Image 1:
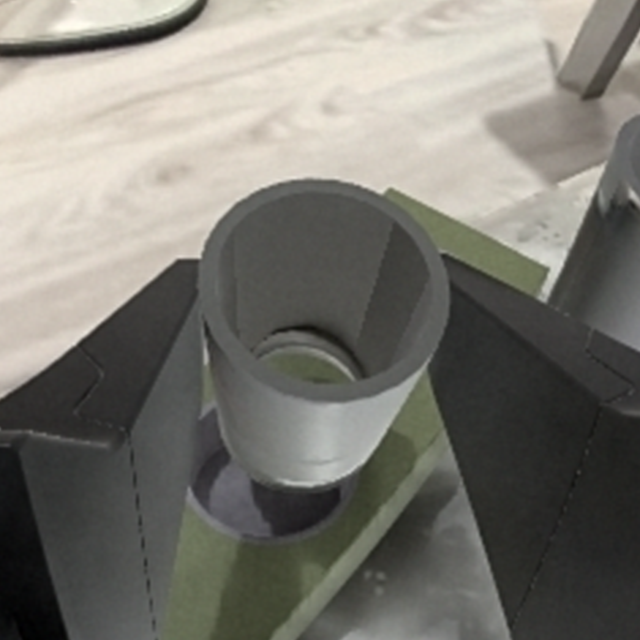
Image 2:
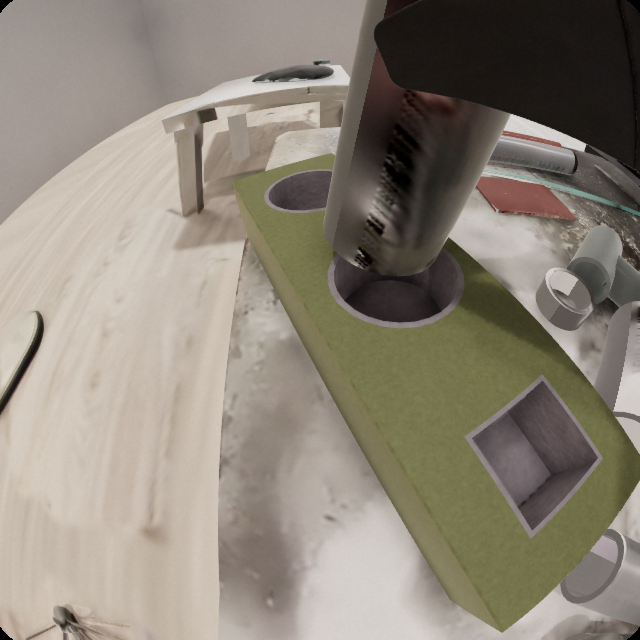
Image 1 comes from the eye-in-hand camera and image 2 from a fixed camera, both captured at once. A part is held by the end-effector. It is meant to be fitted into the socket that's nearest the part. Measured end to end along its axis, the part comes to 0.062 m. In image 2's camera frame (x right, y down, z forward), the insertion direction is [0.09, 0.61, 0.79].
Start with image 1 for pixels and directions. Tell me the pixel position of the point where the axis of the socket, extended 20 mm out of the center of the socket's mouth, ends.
(268, 414)
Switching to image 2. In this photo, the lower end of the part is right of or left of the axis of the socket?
Left
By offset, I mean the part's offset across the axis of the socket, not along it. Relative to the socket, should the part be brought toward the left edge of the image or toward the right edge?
It should be brought toward the right edge.
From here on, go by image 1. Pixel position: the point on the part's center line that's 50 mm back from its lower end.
(317, 319)
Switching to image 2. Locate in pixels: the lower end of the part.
(382, 232)
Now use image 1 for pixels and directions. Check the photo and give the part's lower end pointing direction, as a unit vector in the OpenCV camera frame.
[0.06, 0.55, 0.83]
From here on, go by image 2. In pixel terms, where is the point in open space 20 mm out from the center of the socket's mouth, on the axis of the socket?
(404, 211)
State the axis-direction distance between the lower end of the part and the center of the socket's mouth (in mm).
7.7 mm
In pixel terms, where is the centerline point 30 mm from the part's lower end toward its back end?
(416, 137)
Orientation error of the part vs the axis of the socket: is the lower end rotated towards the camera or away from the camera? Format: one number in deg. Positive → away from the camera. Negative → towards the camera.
2
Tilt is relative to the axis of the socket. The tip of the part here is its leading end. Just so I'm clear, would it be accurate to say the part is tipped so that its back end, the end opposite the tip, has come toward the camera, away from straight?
Yes
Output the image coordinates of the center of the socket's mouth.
(397, 272)
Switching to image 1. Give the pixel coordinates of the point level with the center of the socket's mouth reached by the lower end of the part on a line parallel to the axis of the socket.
(297, 434)
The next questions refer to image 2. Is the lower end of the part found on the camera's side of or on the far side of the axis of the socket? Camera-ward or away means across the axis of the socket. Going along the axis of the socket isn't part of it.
Far side
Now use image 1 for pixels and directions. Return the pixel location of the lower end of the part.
(298, 416)
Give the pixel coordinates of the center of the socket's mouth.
(267, 461)
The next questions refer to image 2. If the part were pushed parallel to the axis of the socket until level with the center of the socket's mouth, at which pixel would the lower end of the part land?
(381, 253)
